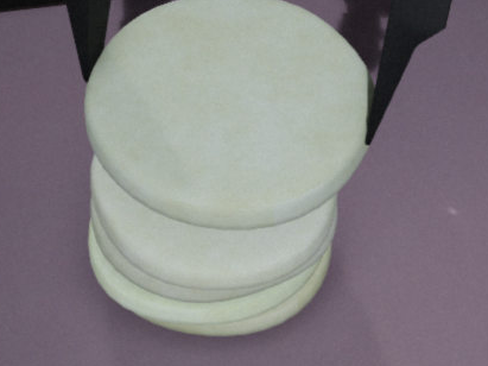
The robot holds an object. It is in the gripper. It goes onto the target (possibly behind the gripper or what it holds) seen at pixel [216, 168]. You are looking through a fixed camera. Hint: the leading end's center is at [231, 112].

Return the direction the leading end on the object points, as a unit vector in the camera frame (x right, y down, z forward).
[-0.04, 0.62, 0.78]
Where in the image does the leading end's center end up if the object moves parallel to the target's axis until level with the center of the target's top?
[230, 190]
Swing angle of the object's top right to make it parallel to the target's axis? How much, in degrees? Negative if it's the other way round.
0
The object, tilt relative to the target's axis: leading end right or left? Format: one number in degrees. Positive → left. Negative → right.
0
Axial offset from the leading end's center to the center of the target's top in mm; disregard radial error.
32.8 mm
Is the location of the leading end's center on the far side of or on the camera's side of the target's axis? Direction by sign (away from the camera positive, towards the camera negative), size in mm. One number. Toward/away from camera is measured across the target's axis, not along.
-8.4
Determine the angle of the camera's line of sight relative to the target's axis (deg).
40°
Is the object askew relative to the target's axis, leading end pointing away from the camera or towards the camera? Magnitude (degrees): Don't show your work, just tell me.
Away, 1°
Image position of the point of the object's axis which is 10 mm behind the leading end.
[231, 85]
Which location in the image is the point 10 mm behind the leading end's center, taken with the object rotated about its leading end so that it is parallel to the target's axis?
[231, 84]
